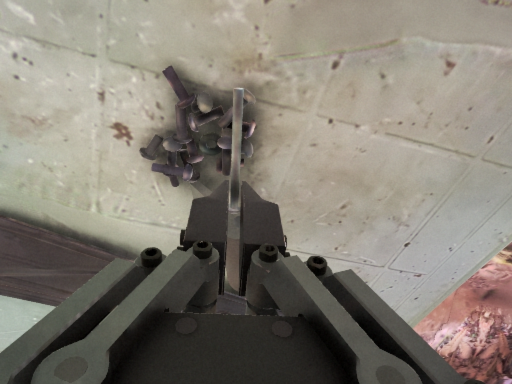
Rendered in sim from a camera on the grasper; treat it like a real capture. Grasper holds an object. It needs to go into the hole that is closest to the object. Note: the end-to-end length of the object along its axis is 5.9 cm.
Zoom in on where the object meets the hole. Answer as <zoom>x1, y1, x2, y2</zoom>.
<zoom>170, 150, 270, 250</zoom>
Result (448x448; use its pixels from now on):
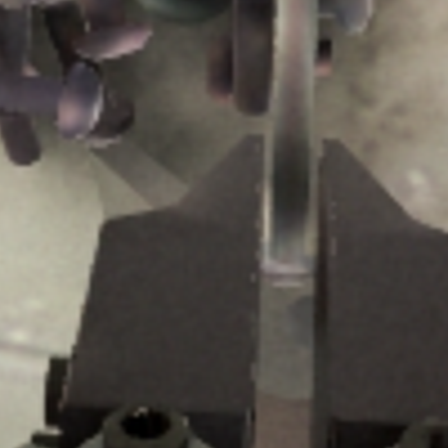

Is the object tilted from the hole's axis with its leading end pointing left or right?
Left

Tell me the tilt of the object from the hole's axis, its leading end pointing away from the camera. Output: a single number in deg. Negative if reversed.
-1.1
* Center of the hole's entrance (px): [318, 320]
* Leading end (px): [285, 274]
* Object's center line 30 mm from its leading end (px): [294, 28]
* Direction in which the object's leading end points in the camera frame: [-0.06, 0.78, 0.63]
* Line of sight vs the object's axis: 48.0 degrees
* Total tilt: 7.7 degrees
